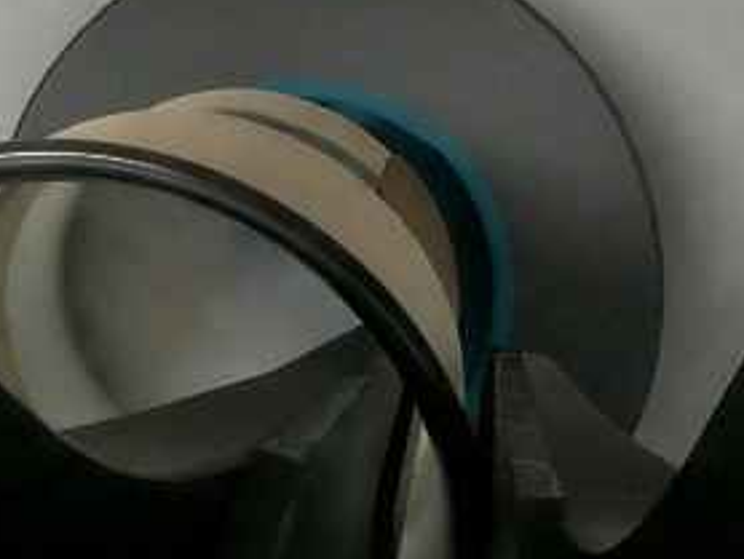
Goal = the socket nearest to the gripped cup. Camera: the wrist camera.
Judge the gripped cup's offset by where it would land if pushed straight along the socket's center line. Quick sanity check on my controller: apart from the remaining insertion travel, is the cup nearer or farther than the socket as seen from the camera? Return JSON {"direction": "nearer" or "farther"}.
{"direction": "farther"}

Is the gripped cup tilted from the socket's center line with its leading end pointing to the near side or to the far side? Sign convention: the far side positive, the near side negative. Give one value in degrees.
5

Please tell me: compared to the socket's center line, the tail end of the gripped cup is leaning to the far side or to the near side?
near side

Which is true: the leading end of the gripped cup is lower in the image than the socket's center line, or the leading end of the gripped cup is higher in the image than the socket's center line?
higher

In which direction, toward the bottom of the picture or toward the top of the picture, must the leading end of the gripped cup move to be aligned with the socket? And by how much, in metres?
0.0022 m down
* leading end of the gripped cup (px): x=251, y=285
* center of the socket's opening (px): x=296, y=288
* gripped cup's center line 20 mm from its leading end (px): x=225, y=326
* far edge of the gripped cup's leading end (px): x=78, y=329
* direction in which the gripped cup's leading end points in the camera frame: [0.11, -0.29, 0.95]
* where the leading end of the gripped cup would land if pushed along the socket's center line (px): x=277, y=280
